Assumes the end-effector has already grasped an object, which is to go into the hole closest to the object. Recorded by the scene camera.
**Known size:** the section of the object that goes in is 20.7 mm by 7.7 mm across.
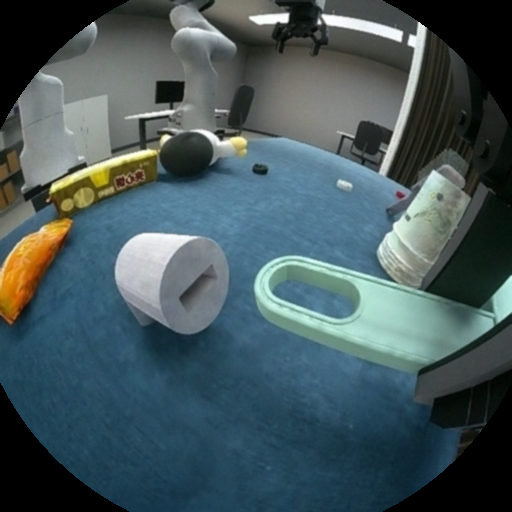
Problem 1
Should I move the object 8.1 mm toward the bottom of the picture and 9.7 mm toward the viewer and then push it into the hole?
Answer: No. That move goes the wrong way. Swing the object's rear end 9° toward the top of the picture and 2° toward the viewer, pivoting on its leading end. Twist it 6° clockwise, as seen from its rear end. Shift the object 8.1 mm toward the bottom of the picture and 9.7 mm away from the viewer. Then guide it straight in.
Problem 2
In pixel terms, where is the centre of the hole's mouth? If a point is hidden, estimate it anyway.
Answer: (200, 287)
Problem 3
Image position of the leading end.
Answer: (260, 278)
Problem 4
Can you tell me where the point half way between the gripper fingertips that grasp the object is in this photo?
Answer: (459, 333)
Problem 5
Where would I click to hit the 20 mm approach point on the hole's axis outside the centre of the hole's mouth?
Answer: (240, 299)
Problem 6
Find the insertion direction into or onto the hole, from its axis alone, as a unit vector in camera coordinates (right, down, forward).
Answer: [-0.88, -0.12, 0.47]
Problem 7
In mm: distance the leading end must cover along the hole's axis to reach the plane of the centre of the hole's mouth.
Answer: 30.3 mm
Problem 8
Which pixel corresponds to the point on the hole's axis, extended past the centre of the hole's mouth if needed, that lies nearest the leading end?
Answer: (267, 306)
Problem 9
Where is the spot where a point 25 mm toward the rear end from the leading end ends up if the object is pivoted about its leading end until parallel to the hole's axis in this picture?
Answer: (348, 293)
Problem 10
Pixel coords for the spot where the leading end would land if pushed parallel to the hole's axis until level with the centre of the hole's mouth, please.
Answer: (188, 263)
